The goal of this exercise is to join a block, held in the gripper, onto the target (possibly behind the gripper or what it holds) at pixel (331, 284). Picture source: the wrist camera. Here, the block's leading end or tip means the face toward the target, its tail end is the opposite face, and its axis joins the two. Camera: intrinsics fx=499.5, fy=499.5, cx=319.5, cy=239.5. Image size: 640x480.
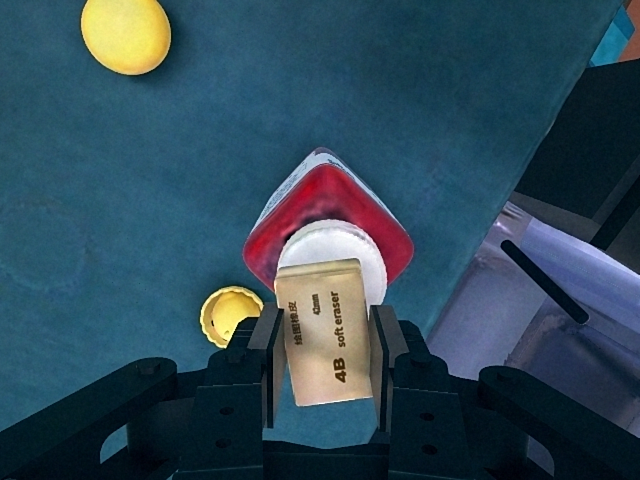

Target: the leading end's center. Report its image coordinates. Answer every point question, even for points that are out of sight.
[327, 324]

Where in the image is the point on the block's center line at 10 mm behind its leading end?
[327, 337]

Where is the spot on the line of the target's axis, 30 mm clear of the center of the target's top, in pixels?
[335, 317]

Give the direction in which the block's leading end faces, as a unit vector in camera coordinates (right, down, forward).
[0.02, -0.24, 0.97]

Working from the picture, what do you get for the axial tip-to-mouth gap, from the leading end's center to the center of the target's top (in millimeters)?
12.8 mm

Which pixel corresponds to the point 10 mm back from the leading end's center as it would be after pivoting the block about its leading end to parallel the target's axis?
[328, 337]

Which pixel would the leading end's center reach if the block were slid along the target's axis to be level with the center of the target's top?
[326, 309]

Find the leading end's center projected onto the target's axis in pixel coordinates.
[332, 296]

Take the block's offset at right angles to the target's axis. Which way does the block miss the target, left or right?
left

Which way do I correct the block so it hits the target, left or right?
right

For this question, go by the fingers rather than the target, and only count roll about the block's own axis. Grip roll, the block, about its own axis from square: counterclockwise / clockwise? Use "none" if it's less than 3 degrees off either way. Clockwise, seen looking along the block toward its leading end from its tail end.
Counterclockwise

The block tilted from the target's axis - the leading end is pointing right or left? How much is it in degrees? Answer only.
Right, 2 degrees

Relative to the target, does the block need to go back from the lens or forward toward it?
Forward toward the lens, 9.4 mm.

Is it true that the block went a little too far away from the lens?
Yes
